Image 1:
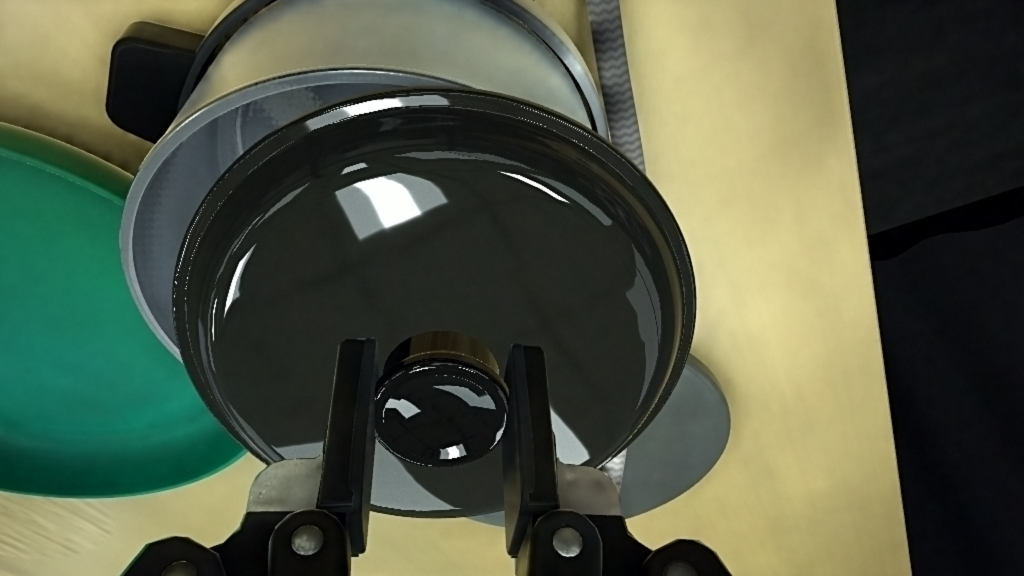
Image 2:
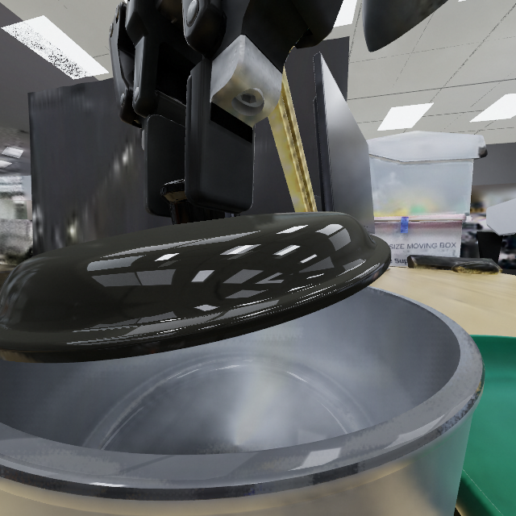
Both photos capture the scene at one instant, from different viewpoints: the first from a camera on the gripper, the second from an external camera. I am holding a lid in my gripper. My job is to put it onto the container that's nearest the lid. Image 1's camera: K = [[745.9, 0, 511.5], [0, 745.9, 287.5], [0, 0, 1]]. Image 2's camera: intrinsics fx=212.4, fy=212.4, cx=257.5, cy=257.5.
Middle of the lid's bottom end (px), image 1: [442, 337]
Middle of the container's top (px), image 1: [384, 297]
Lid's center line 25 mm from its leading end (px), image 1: [440, 408]
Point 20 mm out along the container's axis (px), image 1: [378, 359]
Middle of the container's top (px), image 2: [238, 294]
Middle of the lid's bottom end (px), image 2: [213, 257]
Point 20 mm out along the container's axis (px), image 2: [238, 238]
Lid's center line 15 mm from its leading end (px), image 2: [207, 219]
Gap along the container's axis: 12.6 mm
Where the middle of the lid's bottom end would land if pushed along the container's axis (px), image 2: [213, 288]
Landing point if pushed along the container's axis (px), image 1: [443, 299]

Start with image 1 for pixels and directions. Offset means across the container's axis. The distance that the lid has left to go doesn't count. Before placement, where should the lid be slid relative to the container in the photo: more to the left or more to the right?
It should be slid more to the left.

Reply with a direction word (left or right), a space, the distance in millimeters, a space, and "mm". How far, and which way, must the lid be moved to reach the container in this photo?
left 14.5 mm

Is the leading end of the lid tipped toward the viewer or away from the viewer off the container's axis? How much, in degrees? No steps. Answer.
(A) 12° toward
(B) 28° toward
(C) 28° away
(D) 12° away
D

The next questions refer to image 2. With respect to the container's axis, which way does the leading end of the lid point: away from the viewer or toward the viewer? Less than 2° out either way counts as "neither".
Away

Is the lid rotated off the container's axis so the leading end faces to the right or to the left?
Right

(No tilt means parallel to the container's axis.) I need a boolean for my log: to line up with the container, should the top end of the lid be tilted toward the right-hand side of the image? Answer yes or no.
yes
